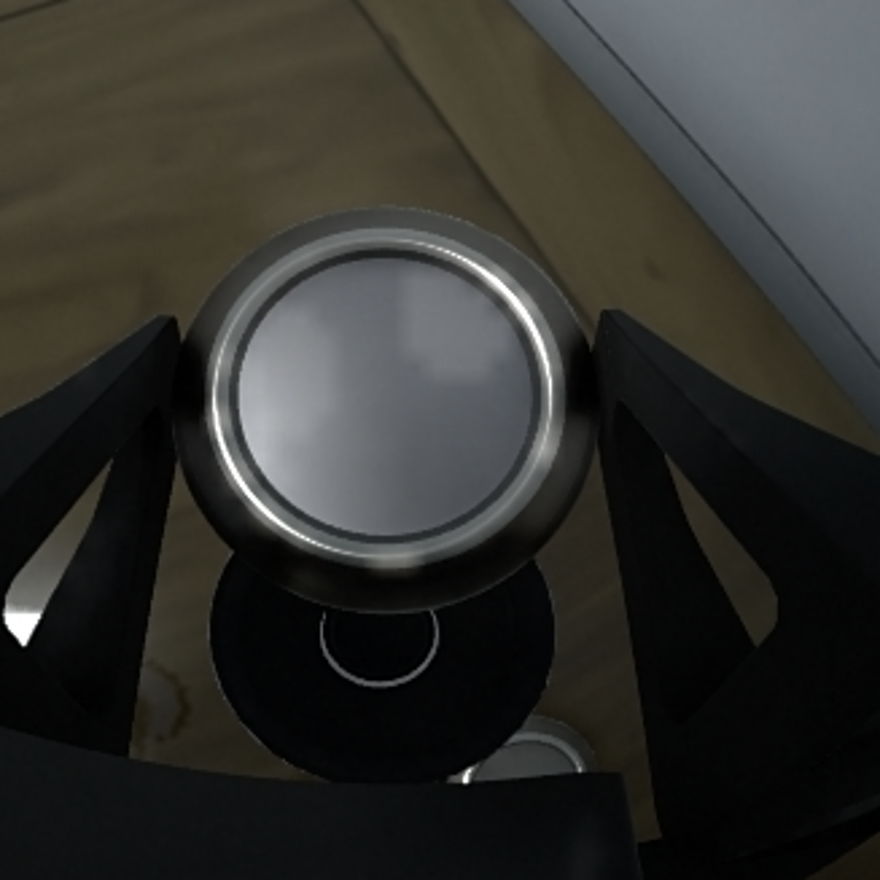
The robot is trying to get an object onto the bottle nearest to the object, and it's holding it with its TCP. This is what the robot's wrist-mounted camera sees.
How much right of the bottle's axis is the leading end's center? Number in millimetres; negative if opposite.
-1.8
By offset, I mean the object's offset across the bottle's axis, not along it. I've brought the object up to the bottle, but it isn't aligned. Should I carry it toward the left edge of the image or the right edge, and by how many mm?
The right edge, 1.8 mm
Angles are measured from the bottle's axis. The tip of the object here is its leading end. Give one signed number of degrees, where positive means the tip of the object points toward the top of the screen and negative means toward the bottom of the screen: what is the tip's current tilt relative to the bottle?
6
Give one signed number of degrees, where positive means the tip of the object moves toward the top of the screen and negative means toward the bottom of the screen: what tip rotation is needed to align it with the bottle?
-6
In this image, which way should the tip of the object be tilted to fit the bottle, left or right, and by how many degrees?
Left, 4 degrees
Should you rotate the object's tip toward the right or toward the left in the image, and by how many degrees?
Toward the left, 4°
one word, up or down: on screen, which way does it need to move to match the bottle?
down
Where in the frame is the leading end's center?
(385, 407)
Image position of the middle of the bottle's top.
(384, 632)
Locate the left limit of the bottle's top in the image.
(206, 620)
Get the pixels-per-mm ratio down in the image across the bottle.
5.4
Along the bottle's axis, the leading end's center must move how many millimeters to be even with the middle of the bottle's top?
Unclear when looking along the axis: roughly 21 to 36 mm. A side view would settle it.
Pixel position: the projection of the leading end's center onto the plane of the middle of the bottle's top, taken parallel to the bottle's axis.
(376, 448)
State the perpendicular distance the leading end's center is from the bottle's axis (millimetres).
34.7
